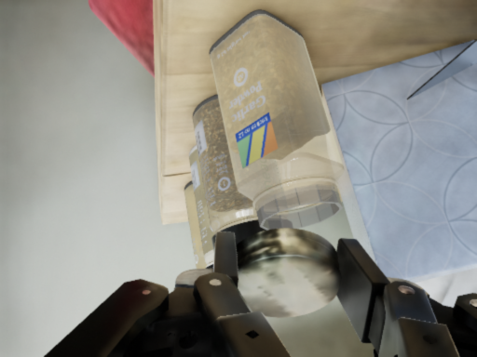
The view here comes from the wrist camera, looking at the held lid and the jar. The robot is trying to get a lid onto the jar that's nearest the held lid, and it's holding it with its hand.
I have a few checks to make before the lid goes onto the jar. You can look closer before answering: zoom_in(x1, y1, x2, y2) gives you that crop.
zoom_in(140, 77, 420, 357)
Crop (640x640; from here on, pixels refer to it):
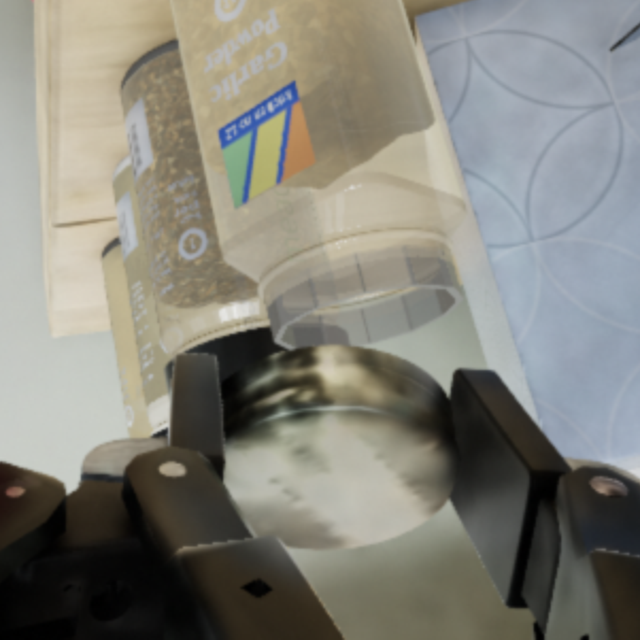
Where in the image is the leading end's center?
(324,428)
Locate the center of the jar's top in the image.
(367,320)
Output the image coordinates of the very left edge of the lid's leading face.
(201,446)
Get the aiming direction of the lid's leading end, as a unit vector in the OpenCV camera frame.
[-0.01, -0.67, 0.74]
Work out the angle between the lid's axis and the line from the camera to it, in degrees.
54
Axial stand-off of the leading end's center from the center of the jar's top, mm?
22.3 mm
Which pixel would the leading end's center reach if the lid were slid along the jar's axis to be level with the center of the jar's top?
(297,308)
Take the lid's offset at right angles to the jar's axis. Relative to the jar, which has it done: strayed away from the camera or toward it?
toward
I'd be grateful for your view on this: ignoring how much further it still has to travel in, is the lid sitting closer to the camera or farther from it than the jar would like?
closer
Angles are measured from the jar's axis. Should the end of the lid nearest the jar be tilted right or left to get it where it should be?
left
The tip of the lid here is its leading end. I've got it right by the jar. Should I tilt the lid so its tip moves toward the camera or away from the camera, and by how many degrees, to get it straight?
Tip toward the camera, 27°
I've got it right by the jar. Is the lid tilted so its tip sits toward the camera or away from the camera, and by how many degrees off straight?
Tip away from the camera, 27°
